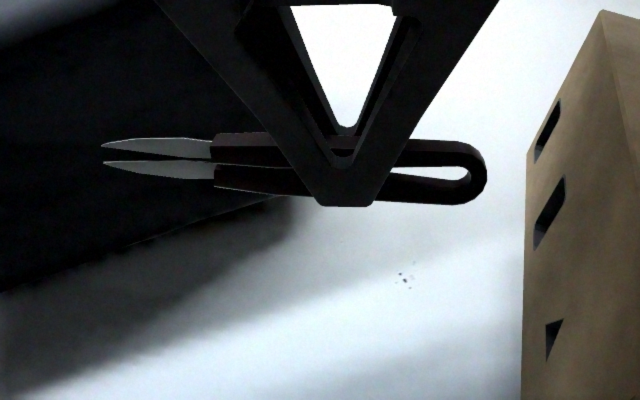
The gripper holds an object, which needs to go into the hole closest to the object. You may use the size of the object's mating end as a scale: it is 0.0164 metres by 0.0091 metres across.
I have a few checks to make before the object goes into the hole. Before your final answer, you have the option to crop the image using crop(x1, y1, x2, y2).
crop(380, 80, 640, 340)
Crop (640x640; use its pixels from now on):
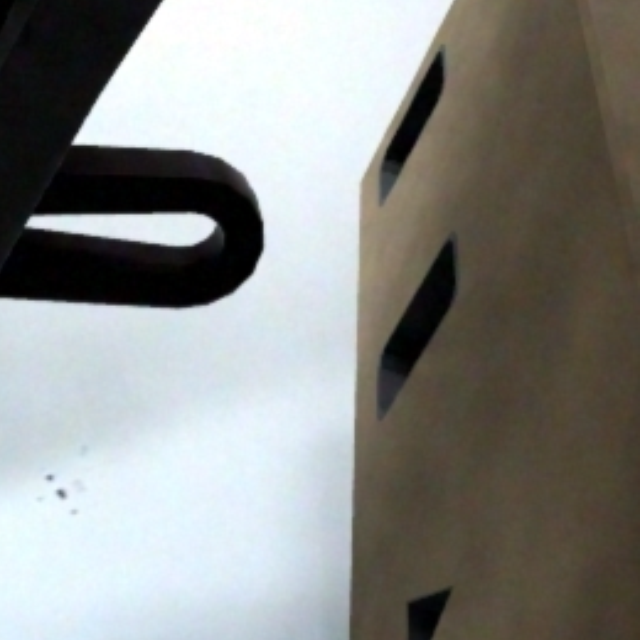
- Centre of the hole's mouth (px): (415, 327)
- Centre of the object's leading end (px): (261, 234)
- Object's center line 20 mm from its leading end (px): (74, 224)
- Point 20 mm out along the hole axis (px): (234, 270)
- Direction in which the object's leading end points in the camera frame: [0.99, 0.06, -0.10]
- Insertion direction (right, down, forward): [0.95, 0.31, -0.10]
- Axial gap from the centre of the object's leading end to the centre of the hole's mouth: 18.6 mm
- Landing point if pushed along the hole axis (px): (431, 287)
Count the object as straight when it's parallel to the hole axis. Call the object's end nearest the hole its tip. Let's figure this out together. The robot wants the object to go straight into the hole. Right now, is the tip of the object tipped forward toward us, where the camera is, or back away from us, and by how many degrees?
Back away from us, 2 degrees.
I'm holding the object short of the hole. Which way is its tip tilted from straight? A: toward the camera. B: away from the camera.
B
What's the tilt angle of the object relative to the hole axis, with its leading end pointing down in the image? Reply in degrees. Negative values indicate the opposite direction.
-14
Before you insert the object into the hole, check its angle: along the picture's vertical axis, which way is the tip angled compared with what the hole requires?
Up
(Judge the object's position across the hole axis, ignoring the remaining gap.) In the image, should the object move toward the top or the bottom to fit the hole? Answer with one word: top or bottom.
bottom
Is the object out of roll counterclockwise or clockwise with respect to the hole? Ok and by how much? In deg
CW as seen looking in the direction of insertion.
Counterclockwise, 7 degrees
